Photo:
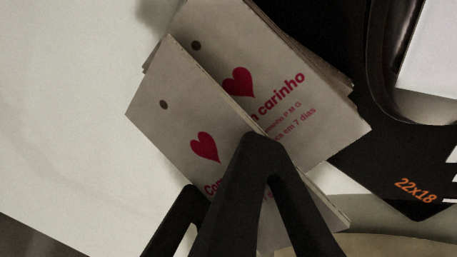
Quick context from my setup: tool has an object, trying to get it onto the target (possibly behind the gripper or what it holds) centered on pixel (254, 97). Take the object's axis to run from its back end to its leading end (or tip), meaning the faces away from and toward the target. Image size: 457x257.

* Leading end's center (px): (224, 158)
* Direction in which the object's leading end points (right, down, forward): [0.49, -0.49, 0.72]
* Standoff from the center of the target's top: 21.2 mm
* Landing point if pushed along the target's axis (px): (233, 130)

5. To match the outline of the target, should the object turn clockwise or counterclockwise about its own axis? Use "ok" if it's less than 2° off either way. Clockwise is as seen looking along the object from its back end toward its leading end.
Clockwise

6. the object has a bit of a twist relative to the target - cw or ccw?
ccw

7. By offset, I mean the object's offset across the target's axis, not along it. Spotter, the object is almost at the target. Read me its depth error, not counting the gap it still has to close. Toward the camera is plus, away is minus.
-18.8 mm

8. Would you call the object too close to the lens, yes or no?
No

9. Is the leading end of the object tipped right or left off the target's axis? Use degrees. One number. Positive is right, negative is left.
18

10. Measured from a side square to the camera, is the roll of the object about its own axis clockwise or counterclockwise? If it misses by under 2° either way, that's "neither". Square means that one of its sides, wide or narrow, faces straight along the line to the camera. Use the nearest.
Clockwise

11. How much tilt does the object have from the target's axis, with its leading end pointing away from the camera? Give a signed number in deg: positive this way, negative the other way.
-6

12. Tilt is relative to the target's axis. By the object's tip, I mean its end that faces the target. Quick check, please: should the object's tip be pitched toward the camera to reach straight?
No

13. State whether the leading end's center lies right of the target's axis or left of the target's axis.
Left

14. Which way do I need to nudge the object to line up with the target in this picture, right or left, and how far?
Right, 4.8 mm
